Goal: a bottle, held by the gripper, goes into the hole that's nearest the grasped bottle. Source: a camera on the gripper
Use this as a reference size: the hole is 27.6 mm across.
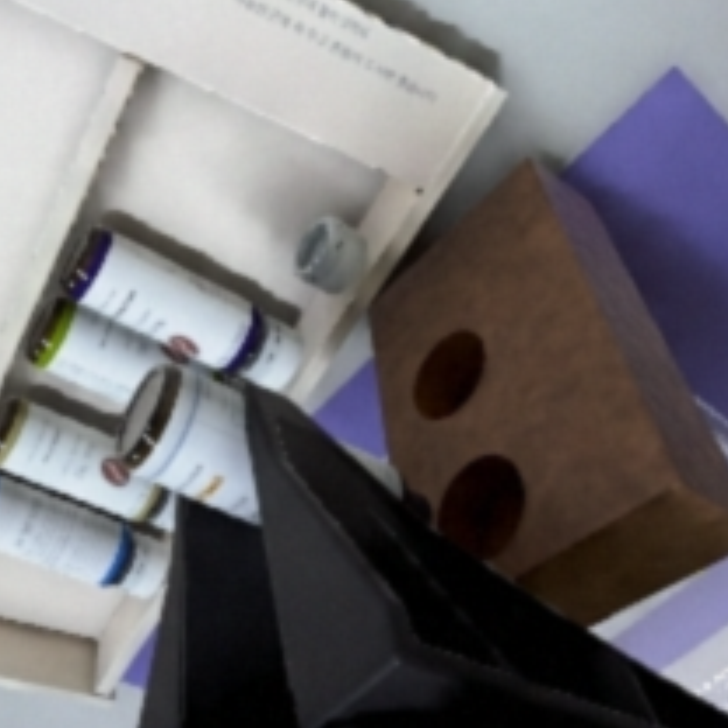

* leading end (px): [407, 529]
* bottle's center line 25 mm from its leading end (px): [319, 490]
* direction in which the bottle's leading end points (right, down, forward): [0.83, 0.43, 0.34]
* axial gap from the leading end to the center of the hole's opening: 14.2 mm
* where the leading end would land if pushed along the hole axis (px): [451, 550]
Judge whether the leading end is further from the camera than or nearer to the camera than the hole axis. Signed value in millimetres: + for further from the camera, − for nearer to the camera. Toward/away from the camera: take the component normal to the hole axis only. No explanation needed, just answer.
3.1
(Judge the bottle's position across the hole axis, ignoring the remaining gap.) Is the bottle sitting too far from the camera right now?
Yes
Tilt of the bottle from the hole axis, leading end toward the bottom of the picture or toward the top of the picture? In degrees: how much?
up, 1 degree
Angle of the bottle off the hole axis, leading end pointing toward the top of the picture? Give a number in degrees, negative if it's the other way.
1
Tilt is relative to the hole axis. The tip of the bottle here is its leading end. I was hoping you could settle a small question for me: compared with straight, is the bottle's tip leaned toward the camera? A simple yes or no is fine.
Yes
